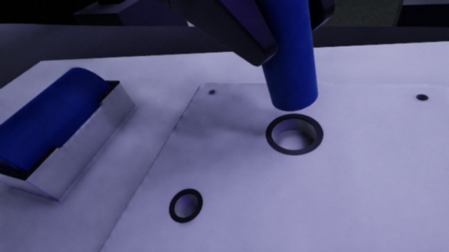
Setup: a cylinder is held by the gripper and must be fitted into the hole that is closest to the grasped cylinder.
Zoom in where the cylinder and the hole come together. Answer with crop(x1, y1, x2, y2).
crop(170, 0, 420, 250)
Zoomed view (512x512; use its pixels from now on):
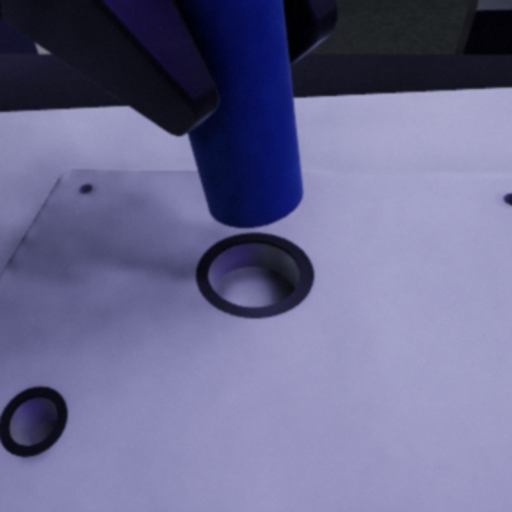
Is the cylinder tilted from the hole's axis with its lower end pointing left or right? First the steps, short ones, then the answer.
Lower end at [254, 199]
30 mm back along its center line: [221, 27]
If it were straight, that would be at [251, 24]
The difference has a component of 31.4 px left
At about 7.83 px/mm, that's 31.4 / 7.83 = 4.0 mm
Its top leans asin(4.0 / 30) = 8° that way, so its lower end points right
Answer: right
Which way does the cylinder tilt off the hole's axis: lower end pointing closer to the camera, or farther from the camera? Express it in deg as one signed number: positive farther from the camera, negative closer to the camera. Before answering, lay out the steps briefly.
If it were straight, the cylinder would be seen about 50° from end-on
It's seen about 53° from end-on
Its top leans 53 - 50 = 3° farther from the camera, so its lower end points closer to the camera
Answer: -3
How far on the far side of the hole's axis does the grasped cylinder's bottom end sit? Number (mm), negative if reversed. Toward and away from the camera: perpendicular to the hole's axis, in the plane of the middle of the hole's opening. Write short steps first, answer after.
Lower end at [254, 199], hole at [252, 272]
Gap along the axis ≈ 15.3 mm
Pushed straight in, it lands at [255, 258]
Its miss has a component of 14.0 px farther from the camera
Scale that way ≈ 3.77 px/mm
Offset = 14.0 / 3.77 = 3.7 mm
Answer: +3.7
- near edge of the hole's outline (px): [253, 307]
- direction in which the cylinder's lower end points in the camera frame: [0.34, 0.70, 0.62]
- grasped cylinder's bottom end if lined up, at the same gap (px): [251, 213]
